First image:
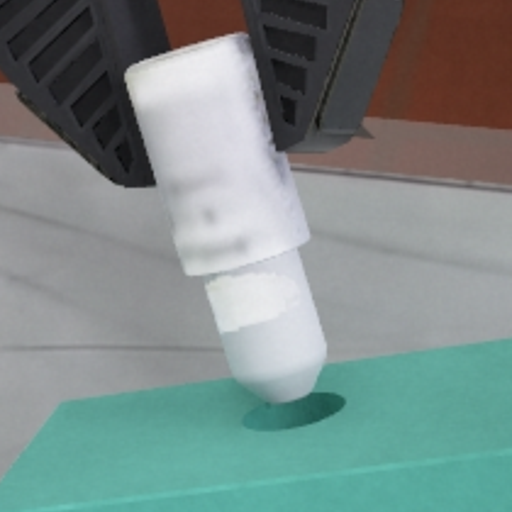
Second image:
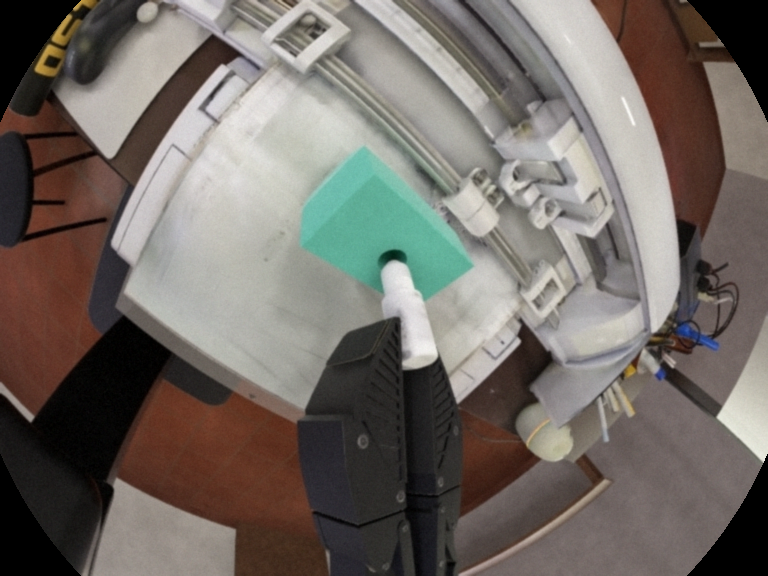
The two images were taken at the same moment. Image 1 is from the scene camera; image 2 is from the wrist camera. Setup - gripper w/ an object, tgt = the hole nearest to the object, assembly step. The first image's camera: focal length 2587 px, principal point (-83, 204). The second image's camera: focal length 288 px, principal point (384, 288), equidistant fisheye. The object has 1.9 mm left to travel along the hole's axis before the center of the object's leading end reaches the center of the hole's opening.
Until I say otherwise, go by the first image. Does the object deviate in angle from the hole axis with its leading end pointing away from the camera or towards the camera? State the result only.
towards

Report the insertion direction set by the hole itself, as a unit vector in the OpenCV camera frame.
[0.24, 0.95, 0.20]

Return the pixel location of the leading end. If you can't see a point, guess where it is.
(290, 398)

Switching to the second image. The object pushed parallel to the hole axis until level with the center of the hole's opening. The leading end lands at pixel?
(392, 261)

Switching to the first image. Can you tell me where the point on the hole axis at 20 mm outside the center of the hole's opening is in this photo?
(263, 279)

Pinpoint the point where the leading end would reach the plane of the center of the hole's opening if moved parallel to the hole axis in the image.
(293, 410)

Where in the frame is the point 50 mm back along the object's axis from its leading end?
(189, 63)

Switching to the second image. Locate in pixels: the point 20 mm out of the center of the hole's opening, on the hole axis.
(401, 290)

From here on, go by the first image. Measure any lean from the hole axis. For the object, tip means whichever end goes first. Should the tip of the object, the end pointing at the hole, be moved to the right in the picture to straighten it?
No

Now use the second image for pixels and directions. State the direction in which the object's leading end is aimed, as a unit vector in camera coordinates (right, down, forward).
[-0.17, -0.81, 0.55]

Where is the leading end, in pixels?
(392, 263)

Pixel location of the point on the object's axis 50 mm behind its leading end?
(415, 358)

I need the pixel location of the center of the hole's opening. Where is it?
(392, 260)

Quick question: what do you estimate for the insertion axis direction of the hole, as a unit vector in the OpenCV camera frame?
[-0.18, -0.73, 0.66]

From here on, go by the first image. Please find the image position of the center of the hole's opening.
(293, 411)

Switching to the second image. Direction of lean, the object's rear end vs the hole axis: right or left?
left
